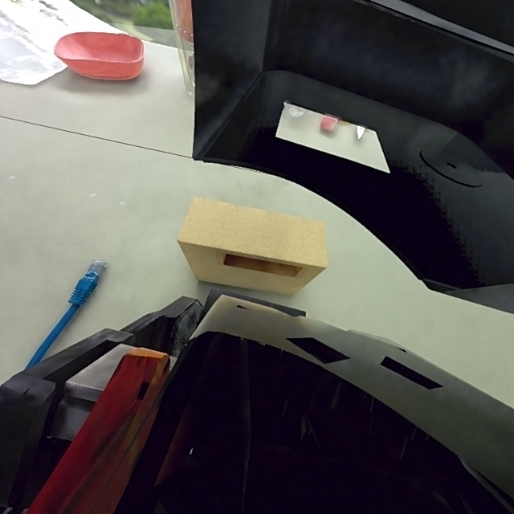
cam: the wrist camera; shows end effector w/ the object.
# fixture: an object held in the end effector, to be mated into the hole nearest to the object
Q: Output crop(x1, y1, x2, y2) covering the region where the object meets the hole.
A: crop(180, 160, 370, 350)
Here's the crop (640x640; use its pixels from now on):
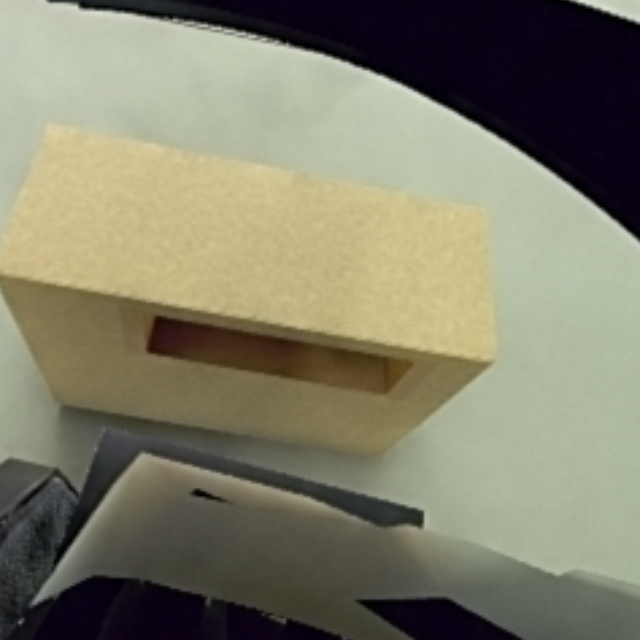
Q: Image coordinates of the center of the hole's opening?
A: [273, 357]
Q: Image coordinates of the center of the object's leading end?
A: [257, 484]
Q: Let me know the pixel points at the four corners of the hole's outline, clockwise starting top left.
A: [142, 312], [416, 361], [385, 395], [145, 353]
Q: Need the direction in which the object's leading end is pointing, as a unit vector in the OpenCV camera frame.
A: [0.20, -0.82, 0.54]
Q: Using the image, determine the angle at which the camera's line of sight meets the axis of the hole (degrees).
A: 65°
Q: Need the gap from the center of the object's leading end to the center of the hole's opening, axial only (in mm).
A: 29.9 mm
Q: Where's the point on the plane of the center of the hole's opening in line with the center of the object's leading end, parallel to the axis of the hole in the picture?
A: [276, 337]
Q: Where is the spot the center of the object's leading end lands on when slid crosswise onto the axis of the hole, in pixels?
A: [255, 495]
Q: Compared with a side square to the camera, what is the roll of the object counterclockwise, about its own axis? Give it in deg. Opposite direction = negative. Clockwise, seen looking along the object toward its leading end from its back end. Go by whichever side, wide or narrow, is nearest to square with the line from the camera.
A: -7
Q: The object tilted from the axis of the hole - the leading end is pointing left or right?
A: right
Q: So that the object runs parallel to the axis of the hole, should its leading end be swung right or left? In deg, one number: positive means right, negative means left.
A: -4
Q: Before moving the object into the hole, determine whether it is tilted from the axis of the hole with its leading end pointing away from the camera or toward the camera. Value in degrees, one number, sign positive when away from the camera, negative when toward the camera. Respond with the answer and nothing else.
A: 4
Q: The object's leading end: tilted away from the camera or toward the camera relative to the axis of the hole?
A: away
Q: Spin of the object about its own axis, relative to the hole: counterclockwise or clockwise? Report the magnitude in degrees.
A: clockwise, 2°
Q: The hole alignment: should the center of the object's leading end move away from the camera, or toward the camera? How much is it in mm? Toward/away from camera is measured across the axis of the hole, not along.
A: away, 9.3 mm
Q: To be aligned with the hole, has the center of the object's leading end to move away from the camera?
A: yes
